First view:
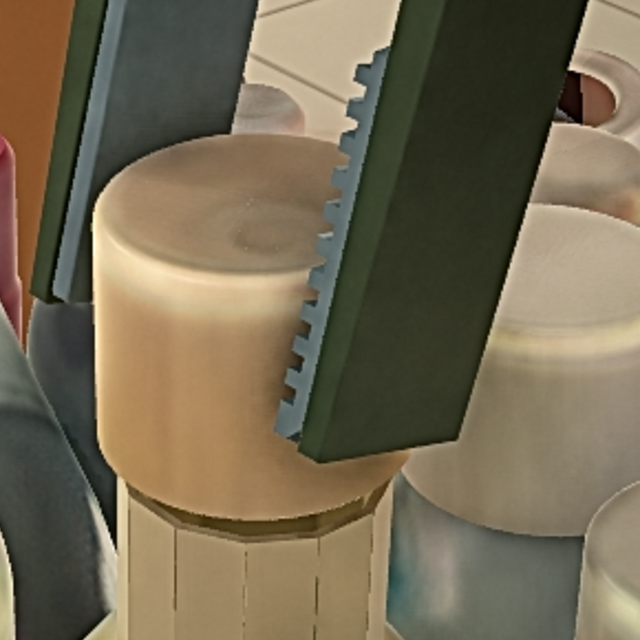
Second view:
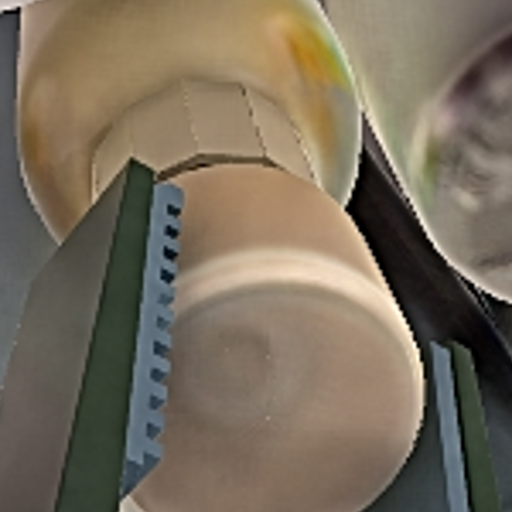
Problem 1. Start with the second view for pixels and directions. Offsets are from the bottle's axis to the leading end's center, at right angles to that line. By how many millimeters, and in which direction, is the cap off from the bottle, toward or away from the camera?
3.3 mm away from the camera

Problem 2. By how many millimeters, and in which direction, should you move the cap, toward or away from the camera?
3.3 mm toward the camera

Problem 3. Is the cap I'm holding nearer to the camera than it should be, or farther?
It's farther than it should be.

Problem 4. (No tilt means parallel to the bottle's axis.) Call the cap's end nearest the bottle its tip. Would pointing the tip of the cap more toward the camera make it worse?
No

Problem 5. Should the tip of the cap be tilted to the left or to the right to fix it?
The tip should be tilted to the right.
